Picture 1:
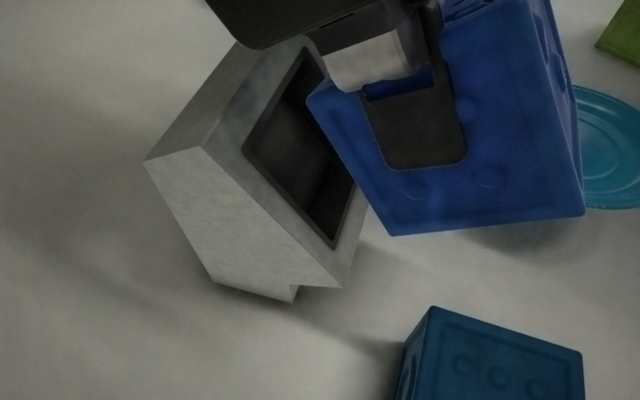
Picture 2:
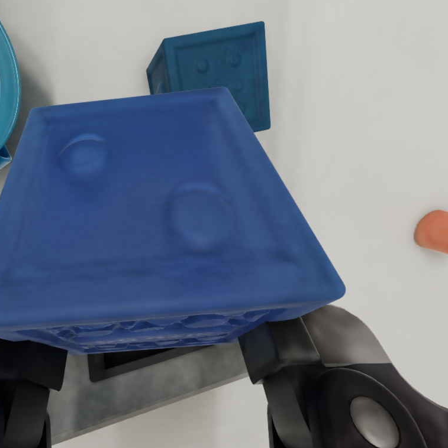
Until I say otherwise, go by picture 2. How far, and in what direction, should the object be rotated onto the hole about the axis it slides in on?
10.9 degrees counterclockwise
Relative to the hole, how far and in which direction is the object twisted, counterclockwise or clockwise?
It's twisted 10.9° clockwise.
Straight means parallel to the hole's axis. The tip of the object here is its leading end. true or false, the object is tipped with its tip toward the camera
false
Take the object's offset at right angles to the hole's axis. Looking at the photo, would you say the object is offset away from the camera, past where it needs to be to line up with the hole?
No
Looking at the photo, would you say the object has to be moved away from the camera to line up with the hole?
Yes
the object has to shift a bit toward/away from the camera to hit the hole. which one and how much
away, 4.5 mm
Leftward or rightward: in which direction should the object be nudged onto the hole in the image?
Leftward
